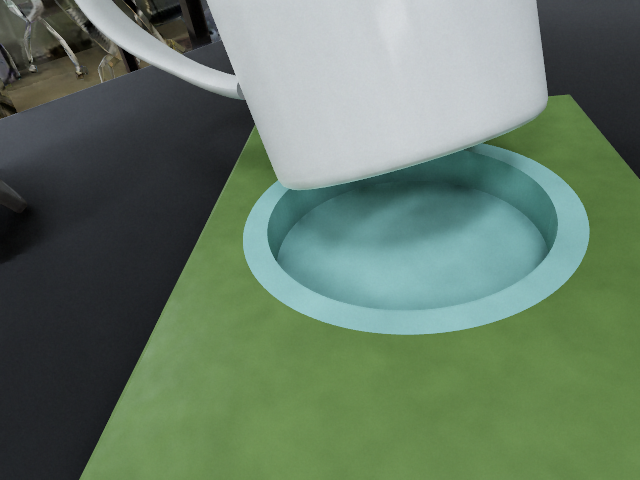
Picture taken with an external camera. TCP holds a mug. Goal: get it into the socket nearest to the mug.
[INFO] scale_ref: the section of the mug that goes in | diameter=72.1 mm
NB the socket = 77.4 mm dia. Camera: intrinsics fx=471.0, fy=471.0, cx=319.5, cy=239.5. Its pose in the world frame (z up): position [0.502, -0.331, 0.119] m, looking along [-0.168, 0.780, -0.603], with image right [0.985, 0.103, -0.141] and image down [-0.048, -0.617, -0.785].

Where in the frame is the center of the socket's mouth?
(403, 210)

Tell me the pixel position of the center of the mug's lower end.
(406, 148)

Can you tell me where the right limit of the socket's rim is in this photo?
(553, 203)

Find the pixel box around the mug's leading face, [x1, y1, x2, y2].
[283, 107, 547, 192]

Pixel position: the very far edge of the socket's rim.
(401, 146)

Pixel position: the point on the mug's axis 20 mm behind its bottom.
(386, 74)

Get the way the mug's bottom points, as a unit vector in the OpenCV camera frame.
[0.31, 0.92, 0.24]

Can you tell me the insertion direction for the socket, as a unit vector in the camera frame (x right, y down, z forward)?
[0.14, 0.79, 0.60]

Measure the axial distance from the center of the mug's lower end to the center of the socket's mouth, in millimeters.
15.5 mm

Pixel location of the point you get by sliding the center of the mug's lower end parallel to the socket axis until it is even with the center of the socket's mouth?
(407, 197)

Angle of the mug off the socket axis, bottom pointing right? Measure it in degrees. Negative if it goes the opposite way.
13

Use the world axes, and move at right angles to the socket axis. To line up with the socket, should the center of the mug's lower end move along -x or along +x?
-x

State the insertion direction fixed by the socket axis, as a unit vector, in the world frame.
[0.00, 0.00, -1.00]

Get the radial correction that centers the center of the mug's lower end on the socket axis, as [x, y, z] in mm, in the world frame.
[-1.4, -6.7, 0.0]

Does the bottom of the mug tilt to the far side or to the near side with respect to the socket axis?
near side

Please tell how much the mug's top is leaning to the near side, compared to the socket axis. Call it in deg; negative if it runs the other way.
-21

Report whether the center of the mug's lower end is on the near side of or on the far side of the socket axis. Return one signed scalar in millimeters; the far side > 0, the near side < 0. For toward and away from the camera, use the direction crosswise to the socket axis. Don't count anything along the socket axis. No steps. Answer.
6.7

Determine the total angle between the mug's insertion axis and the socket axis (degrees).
24°
